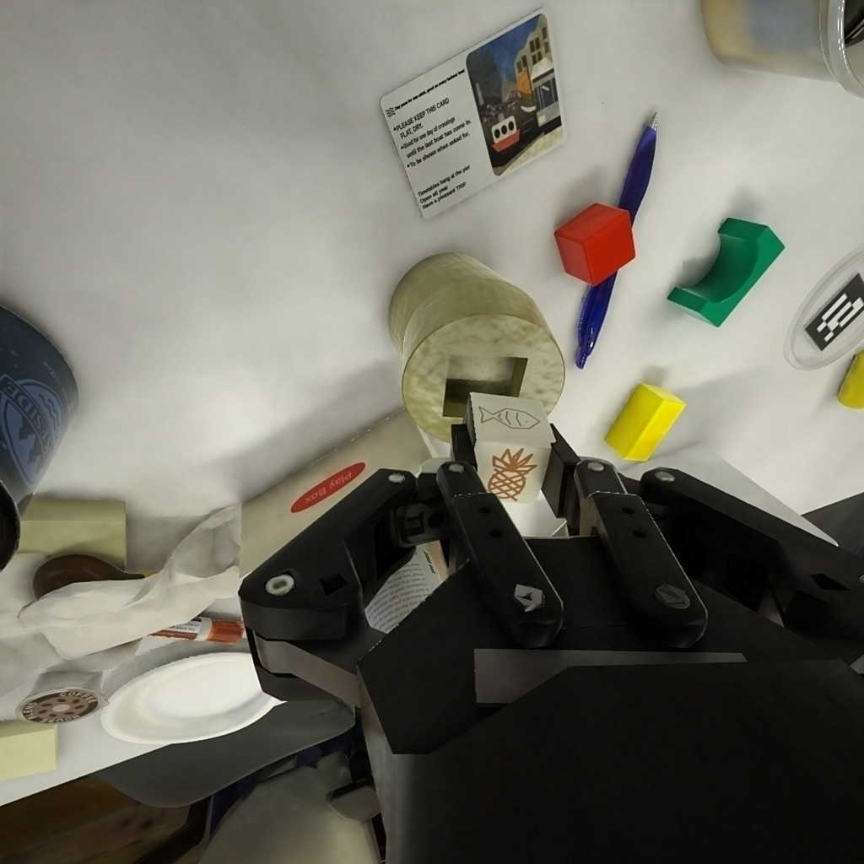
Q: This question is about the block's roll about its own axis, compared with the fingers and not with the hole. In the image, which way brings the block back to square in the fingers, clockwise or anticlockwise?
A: anticlockwise
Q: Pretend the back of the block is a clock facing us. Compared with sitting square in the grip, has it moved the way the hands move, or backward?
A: It has moved the way the hands move, 7°.
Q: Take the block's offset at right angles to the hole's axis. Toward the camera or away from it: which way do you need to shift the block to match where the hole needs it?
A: Toward
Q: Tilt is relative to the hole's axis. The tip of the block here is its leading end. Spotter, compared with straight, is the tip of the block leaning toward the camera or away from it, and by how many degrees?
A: Away from the camera, 3°
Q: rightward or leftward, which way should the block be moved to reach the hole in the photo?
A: leftward
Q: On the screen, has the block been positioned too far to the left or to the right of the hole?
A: It has been positioned too far to the right.
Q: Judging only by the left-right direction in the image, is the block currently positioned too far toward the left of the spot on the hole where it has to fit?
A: No
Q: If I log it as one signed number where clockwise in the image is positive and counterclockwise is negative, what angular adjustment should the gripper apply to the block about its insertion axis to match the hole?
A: -4°
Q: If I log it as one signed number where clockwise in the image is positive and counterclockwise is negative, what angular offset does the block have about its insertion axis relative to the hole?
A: 4°
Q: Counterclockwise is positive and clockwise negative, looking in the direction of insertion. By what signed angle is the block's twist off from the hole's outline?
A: -4°
